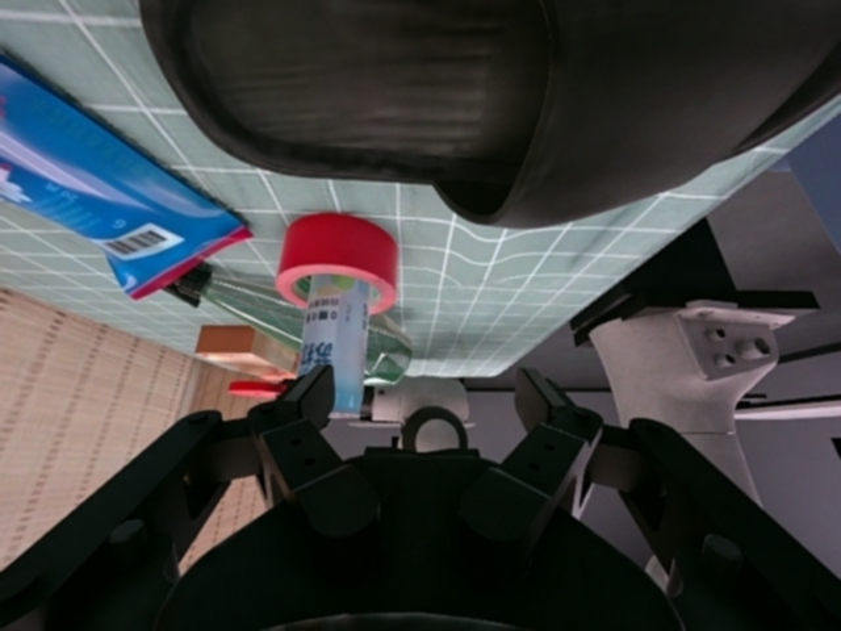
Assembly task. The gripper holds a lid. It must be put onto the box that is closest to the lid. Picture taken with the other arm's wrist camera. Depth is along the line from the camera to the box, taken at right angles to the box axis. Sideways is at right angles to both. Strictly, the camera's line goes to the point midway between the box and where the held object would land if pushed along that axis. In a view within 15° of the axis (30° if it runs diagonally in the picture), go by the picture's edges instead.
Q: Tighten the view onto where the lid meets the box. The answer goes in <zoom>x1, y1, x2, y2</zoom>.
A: <zoom>170, 290, 350, 470</zoom>
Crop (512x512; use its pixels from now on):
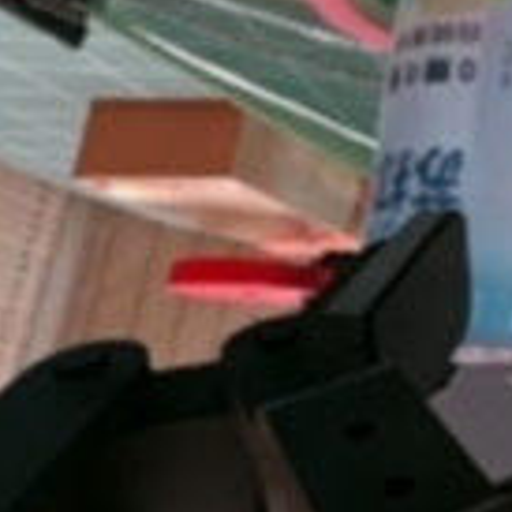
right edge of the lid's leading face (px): (338, 276)
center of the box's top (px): (254, 223)
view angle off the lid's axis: 82.6°
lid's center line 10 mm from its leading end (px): (254, 286)
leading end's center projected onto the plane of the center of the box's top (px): (266, 224)
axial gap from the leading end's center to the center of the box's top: 29 mm
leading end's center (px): (257, 270)
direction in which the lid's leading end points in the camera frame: [0.01, -0.93, 0.37]
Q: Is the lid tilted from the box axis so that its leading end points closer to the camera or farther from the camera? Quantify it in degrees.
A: 0.3° closer
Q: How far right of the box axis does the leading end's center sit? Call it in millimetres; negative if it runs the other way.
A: +7
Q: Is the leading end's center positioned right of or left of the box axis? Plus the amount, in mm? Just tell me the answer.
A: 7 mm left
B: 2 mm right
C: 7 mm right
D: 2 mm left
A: C
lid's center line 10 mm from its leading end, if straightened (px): (254, 286)
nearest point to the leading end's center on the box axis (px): (245, 269)
